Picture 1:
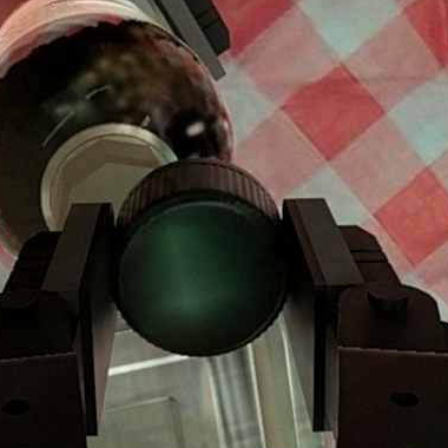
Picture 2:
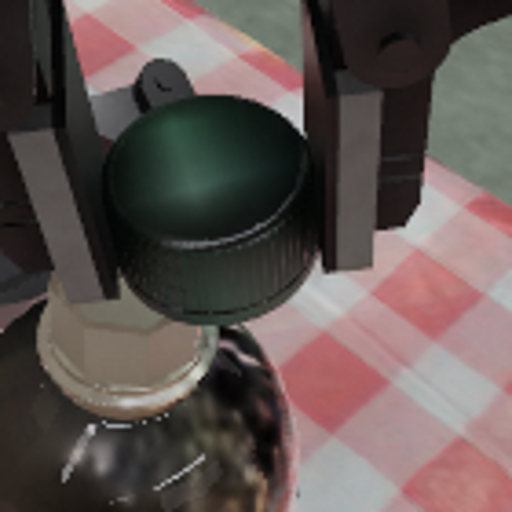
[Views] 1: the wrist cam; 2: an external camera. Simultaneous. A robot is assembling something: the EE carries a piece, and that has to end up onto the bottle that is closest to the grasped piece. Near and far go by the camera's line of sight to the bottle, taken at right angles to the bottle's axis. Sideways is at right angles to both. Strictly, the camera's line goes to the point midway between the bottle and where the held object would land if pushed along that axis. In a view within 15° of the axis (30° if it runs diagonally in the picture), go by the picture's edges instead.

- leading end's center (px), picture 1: (198, 237)
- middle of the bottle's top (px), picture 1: (121, 218)
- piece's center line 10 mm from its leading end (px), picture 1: (199, 260)
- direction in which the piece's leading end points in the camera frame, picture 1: [0.00, -0.27, 0.96]
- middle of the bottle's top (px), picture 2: (129, 273)
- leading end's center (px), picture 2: (218, 244)
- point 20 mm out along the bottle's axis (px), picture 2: (130, 180)
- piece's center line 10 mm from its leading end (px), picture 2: (212, 201)
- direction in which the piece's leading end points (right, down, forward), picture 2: [0.02, 0.56, 0.83]
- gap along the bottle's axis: 8.3 mm
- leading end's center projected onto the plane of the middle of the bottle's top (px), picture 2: (214, 280)
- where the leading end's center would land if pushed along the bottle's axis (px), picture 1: (190, 222)
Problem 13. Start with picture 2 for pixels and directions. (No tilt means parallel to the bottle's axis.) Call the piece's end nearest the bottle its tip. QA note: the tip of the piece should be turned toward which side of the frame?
Left
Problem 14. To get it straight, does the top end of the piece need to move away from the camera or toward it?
Away
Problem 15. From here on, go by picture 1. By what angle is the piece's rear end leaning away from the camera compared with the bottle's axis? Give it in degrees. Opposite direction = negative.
0.0
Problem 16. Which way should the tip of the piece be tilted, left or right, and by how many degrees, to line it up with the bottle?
Left, 9.7 degrees
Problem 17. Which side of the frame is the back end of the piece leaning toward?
Left
